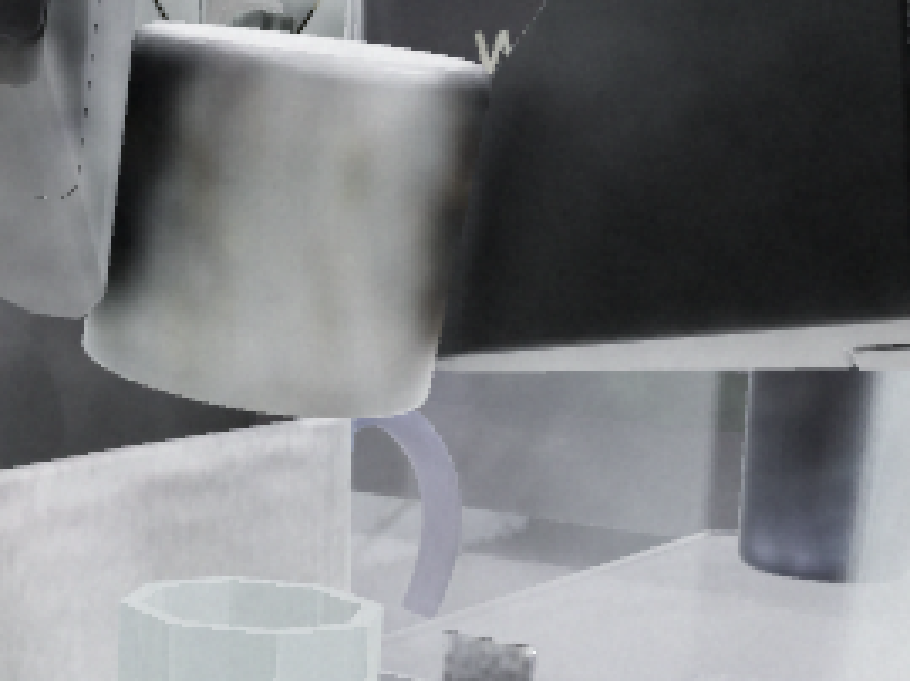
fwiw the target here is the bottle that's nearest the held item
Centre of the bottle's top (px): (251, 603)
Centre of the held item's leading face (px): (252, 368)
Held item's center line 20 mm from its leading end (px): (308, 61)
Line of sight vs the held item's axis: 77 degrees
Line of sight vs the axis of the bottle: 78 degrees
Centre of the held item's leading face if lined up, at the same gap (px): (263, 369)

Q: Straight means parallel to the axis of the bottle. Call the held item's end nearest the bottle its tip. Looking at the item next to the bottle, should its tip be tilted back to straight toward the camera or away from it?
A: Its tip should be tilted back toward the camera.

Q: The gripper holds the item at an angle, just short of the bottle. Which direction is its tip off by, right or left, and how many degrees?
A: Left, 7 degrees

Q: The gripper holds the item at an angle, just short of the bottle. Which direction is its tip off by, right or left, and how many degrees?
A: Left, 7 degrees
